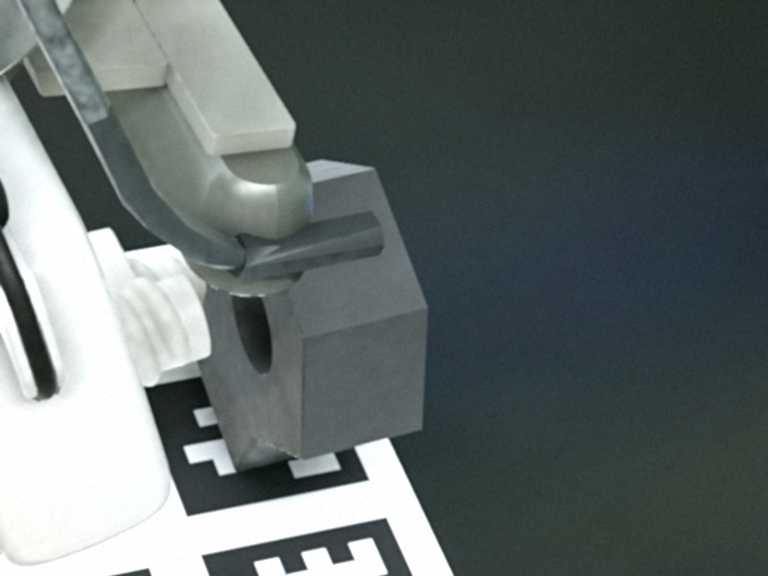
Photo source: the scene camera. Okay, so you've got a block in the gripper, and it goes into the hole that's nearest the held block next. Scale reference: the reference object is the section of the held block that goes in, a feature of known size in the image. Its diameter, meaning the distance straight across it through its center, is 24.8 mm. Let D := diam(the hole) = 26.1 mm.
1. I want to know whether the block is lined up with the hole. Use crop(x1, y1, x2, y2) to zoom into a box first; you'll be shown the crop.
crop(60, 160, 330, 430)
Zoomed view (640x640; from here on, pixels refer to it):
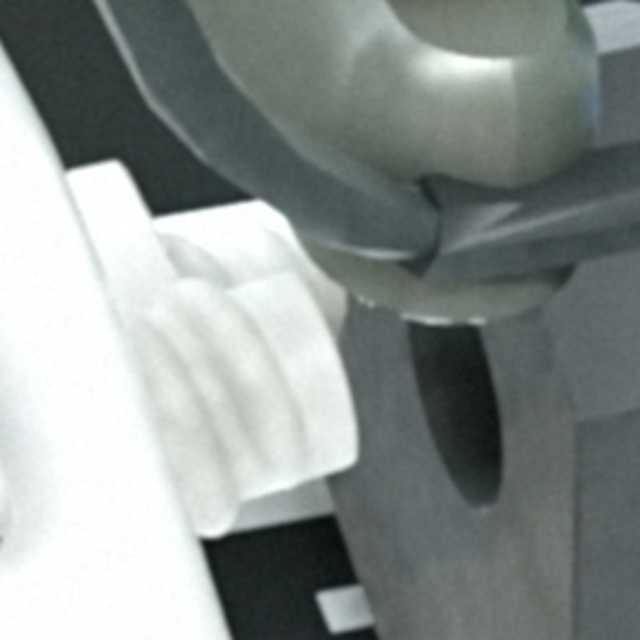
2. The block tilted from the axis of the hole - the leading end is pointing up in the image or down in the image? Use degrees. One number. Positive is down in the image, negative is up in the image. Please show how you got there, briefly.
Leading end at (322, 367)
10 mm back along its center line: (226, 398)
If it were straight, that would be at (226, 390)
The difference has a component of 7.7 px down in the image
At about 10.22 px/mm, that's 7.7 / 10.22 = 0.8 mm
Its back end leans asin(0.8 / 10) = 5° that way, so its leading end points up in the image
Answer: -5
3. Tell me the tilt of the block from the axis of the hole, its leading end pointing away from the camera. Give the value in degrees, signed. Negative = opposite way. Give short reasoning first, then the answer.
Leading end at (322, 367)
10 mm back along its center line: (226, 398)
If it were straight, that would be at (226, 390)
The difference has a component of 1.9 px away from the camera
At about 2.63 px/mm, that's 1.9 / 2.63 = 0.7 mm
Its back end leans asin(0.7 / 10) = 4° that way, so its leading end points towards the camera
Answer: -4
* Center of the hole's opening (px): (454, 382)
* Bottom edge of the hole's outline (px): (485, 511)
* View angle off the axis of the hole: 73°
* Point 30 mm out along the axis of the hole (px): (167, 452)
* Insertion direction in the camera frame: [0.92, -0.22, 0.33]
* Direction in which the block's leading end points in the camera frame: [0.92, -0.30, 0.26]
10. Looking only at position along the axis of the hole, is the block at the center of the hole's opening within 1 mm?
No
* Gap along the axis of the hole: 12.9 mm
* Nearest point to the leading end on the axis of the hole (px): (332, 412)
